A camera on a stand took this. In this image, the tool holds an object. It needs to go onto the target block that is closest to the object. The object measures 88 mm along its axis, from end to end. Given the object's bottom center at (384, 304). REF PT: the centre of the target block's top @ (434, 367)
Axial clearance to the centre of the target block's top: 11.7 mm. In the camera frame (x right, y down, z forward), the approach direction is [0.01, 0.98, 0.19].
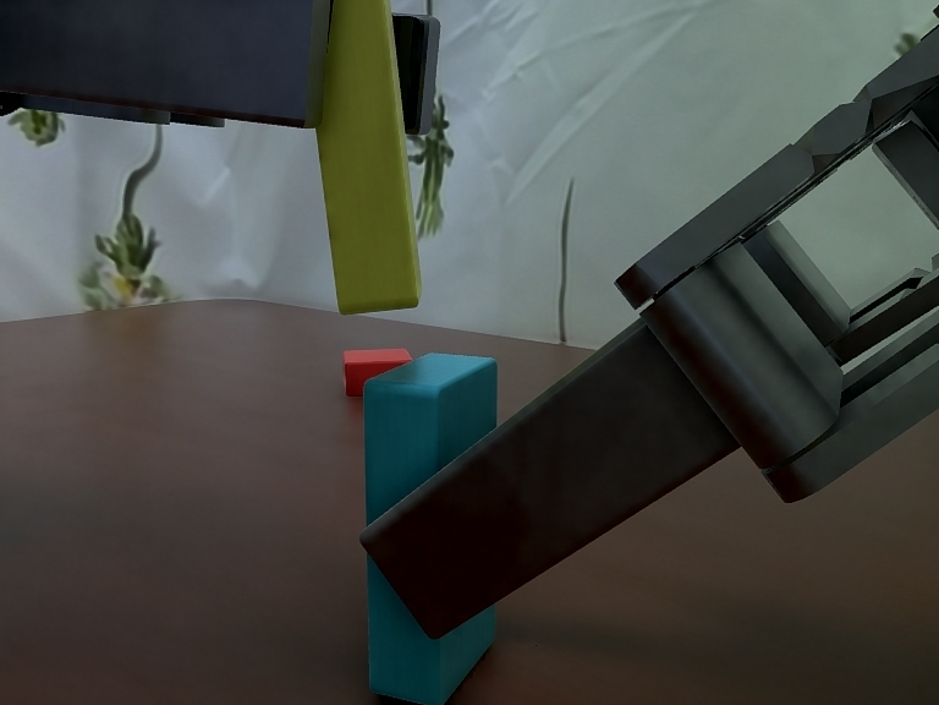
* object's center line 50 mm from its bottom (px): (349, 12)
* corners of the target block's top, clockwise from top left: (361, 380), (430, 351), (498, 356), (439, 386)
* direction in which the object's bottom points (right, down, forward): [0.10, 0.98, 0.16]
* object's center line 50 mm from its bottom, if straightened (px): (377, 9)
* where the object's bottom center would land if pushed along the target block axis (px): (385, 368)
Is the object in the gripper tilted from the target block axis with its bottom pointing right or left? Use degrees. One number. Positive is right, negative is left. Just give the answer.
+5.4
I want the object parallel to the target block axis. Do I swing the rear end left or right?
right
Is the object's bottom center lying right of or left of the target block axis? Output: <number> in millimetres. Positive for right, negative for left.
-8.7
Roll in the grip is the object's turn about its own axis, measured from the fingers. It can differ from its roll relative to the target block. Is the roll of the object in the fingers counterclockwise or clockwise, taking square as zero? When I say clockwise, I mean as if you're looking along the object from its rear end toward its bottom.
counterclockwise
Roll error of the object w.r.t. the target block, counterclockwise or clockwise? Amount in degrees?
counterclockwise, 23.9°
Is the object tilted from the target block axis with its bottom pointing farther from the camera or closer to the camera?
closer
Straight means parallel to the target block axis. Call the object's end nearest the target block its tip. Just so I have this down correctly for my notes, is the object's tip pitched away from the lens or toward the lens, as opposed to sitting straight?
Toward
